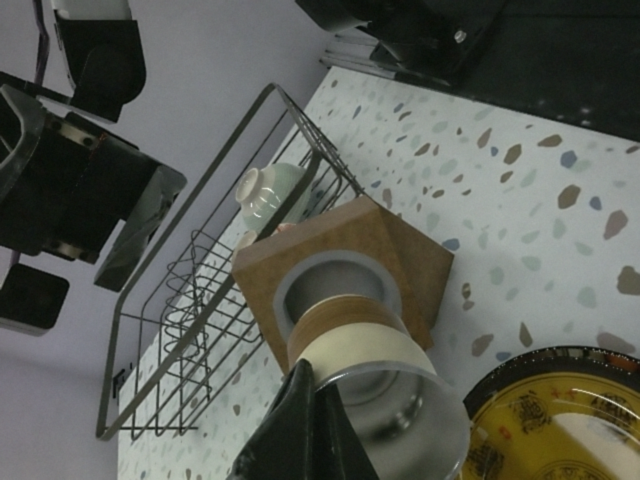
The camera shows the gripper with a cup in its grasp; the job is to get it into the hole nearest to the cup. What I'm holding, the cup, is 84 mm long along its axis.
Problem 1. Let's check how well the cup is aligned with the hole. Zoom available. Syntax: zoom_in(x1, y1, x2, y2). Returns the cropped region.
zoom_in(190, 180, 490, 480)
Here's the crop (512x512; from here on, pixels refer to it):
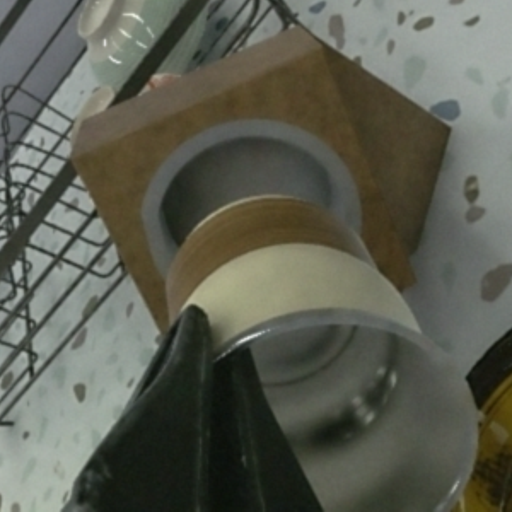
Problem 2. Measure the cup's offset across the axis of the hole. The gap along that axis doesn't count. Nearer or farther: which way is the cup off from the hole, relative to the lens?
Farther
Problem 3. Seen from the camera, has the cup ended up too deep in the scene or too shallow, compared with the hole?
Too deep
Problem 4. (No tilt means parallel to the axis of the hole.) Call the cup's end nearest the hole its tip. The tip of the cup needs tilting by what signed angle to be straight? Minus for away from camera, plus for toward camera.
-3°
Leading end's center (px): (266, 280)
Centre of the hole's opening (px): (251, 226)
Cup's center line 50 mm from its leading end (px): (294, 371)
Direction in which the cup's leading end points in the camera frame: [-0.10, -0.29, 0.95]
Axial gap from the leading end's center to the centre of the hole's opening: 30.9 mm
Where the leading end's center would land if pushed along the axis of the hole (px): (255, 242)
